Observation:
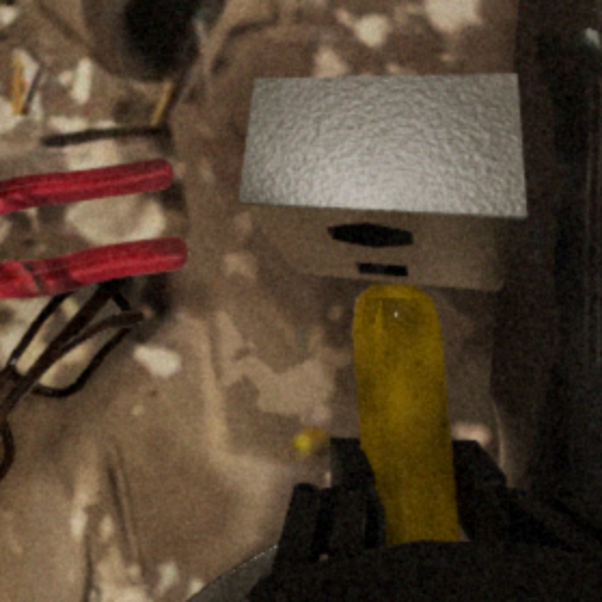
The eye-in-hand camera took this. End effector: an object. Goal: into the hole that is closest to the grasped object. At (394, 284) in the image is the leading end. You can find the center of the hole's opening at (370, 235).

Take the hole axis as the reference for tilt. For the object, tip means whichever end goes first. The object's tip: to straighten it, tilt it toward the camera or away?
Away, by 10°.
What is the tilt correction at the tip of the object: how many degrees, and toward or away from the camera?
10° away from the camera
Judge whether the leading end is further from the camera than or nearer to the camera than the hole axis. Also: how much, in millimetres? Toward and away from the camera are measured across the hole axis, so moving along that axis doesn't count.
Can't tell exactly from this view: probably between 5.0 mm nearer and 6.0 mm further. I'd look again from closer, or from another side.
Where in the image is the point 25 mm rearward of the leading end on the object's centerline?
(399, 376)
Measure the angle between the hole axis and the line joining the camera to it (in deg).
75
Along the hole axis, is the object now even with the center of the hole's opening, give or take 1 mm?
No
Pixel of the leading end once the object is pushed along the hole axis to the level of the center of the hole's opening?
(395, 238)
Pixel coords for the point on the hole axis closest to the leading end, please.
(368, 281)
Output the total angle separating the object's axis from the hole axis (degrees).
11
